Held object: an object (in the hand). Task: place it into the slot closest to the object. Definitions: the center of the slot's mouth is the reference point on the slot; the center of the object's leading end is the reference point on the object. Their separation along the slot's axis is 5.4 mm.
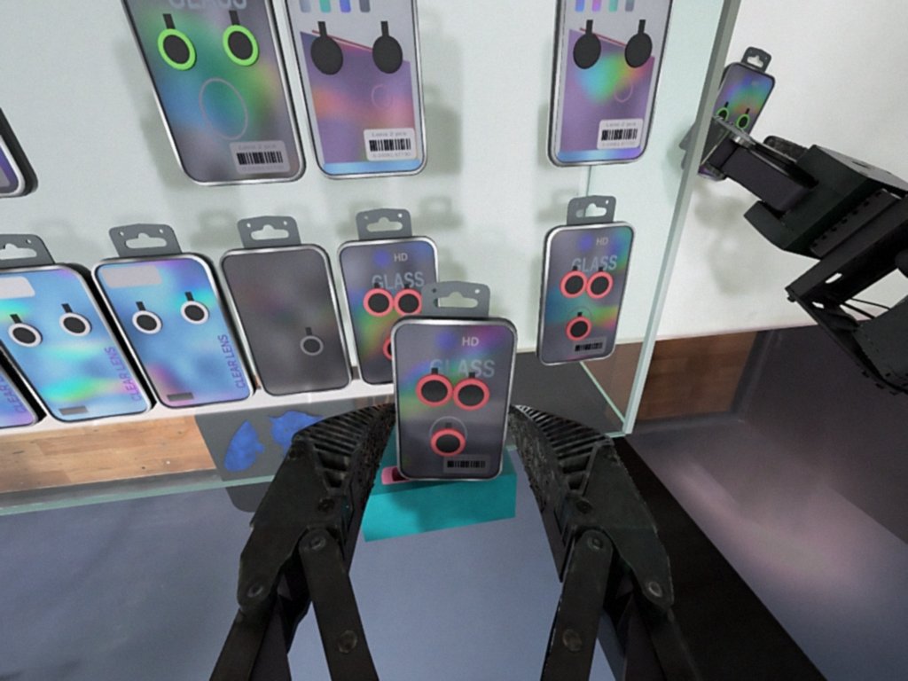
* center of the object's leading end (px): (449, 475)
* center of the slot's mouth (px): (441, 467)
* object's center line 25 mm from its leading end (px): (450, 439)
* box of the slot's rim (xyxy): [391, 454, 490, 481]
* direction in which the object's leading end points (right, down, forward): [-0.03, 0.90, 0.43]
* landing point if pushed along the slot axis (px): (450, 482)
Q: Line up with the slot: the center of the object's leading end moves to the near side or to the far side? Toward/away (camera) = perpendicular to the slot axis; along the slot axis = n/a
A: far side
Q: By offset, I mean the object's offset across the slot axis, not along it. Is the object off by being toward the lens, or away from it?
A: Toward the lens, 11 mm.
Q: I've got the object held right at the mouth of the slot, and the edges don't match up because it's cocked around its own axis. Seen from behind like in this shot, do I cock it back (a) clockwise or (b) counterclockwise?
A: b
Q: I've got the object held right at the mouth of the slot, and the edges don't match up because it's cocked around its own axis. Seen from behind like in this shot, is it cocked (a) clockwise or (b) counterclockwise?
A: a
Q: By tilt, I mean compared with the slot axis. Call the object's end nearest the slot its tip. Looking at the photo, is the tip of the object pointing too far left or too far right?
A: It's pointing too far left.
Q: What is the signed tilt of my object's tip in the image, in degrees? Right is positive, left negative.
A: -5°
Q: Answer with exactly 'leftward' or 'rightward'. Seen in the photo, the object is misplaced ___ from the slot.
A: rightward
